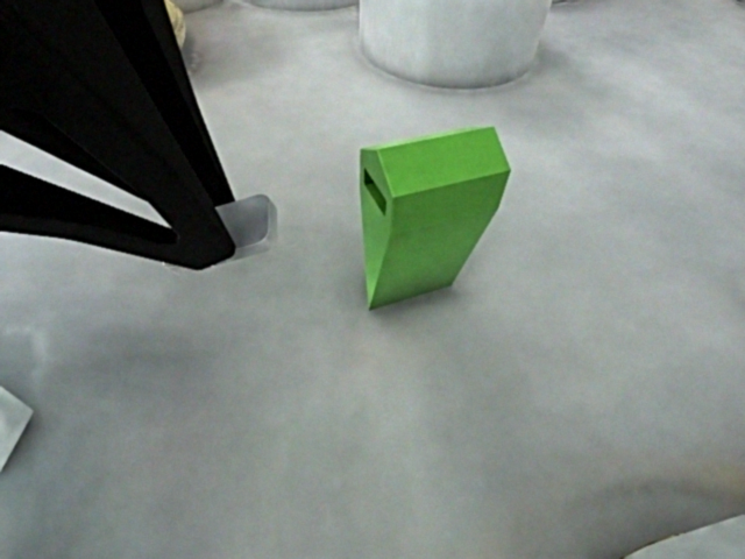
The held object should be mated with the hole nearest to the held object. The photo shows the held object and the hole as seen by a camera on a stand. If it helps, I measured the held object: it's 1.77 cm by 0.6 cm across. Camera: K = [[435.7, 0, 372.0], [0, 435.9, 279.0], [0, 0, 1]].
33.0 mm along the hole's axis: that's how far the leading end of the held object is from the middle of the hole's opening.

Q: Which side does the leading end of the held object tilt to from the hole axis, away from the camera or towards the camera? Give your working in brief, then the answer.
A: If it were straight, the held object would be seen about 85° from end-on
It's seen about 113° from end-on
Its tail end leans 113 - 85 = 28° away from the camera, so its leading end points towards the camera
Answer: Towards

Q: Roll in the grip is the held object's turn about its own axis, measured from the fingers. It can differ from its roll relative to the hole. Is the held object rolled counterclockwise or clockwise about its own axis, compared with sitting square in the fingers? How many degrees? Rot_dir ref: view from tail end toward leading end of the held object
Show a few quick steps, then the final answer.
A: Across its leading end, its midline runs from (273, 198) to (274, 242)
Square in the fingers, that would run from (275, 200) to (271, 239)
So it's rolled about 10° clockwise
Answer: 10° clockwise

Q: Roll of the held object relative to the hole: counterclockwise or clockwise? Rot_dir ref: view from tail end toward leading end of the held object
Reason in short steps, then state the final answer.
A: Across its leading end, its midline runs from (273, 198) to (274, 242)
Matched to the hole, that would run from (275, 201) to (271, 239)
So it's rolled about 10° clockwise
Answer: Clockwise

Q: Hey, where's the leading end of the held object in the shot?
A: (273, 219)

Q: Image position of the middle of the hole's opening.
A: (374, 191)

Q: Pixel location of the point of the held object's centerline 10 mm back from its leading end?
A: (243, 228)

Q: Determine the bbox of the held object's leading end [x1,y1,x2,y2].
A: [268, 193, 279, 245]

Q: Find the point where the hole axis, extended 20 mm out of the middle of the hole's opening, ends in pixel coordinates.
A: (314, 205)

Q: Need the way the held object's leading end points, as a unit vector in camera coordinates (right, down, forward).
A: [0.95, -0.23, -0.22]

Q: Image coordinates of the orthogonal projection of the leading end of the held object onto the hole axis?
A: (272, 215)

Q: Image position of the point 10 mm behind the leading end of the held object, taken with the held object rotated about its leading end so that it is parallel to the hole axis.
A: (239, 227)

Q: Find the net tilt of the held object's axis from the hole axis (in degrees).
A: 28
